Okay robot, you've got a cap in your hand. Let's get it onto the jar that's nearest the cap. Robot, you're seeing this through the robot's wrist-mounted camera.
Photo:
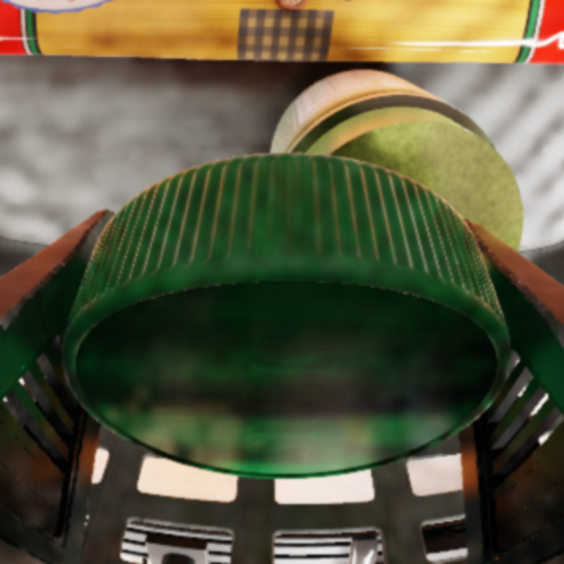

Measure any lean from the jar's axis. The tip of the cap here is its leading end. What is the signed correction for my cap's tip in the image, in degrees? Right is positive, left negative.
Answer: -6°
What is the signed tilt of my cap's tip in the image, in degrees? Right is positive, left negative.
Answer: 6°
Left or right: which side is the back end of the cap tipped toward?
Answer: Left
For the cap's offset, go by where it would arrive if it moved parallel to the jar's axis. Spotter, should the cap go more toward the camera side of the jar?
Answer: No
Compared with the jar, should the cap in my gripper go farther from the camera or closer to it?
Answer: It should go farther from the camera.
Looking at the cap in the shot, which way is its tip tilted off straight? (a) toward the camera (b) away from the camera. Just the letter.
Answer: a
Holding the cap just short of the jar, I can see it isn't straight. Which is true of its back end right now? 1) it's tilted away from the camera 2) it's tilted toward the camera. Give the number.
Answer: 1
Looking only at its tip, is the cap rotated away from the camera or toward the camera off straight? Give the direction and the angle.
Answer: Toward the camera, 18°
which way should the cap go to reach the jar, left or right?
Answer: right
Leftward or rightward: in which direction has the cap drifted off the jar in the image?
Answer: Leftward
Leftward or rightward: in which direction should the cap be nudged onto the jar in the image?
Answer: Rightward
